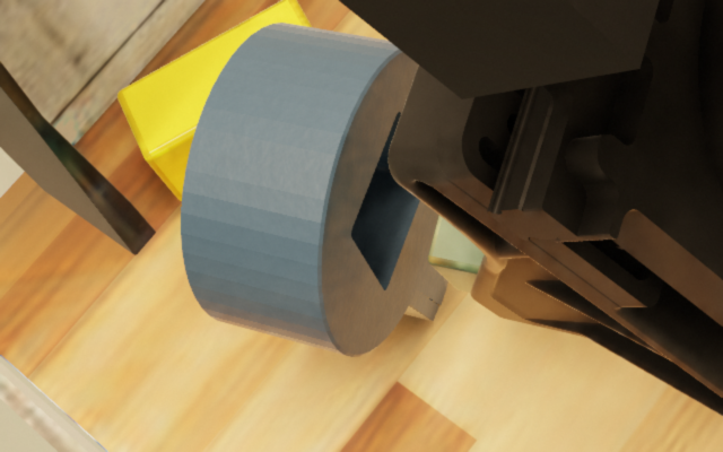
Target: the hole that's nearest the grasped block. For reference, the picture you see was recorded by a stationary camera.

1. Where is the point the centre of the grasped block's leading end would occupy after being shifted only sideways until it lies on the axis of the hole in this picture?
[458, 217]
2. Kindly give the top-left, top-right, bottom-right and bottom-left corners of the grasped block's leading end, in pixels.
[457, 135], [484, 172], [454, 290], [424, 263]
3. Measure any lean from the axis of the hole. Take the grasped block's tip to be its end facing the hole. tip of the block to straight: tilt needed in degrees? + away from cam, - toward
+2°
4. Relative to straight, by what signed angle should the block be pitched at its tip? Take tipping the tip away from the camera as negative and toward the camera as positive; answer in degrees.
-2°
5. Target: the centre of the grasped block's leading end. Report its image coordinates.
[456, 215]
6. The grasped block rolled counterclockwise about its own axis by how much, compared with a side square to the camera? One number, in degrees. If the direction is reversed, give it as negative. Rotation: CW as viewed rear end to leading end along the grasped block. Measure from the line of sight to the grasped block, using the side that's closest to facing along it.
-12
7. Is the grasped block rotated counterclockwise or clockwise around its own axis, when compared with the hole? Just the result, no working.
counterclockwise
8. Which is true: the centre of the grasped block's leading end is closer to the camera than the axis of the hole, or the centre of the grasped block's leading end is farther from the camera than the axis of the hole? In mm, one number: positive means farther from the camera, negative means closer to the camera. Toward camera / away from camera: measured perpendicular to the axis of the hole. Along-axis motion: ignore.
-1.8
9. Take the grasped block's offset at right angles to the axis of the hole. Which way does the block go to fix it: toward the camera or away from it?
Away from the camera, 1.8 mm.
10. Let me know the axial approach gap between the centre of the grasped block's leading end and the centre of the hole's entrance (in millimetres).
17.0 mm
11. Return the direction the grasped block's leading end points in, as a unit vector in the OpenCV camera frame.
[-0.92, -0.19, 0.34]
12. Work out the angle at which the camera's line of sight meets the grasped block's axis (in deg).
74 deg
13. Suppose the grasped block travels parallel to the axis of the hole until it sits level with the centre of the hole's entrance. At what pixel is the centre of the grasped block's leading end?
[389, 201]
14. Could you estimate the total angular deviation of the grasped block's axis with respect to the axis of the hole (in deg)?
3 deg
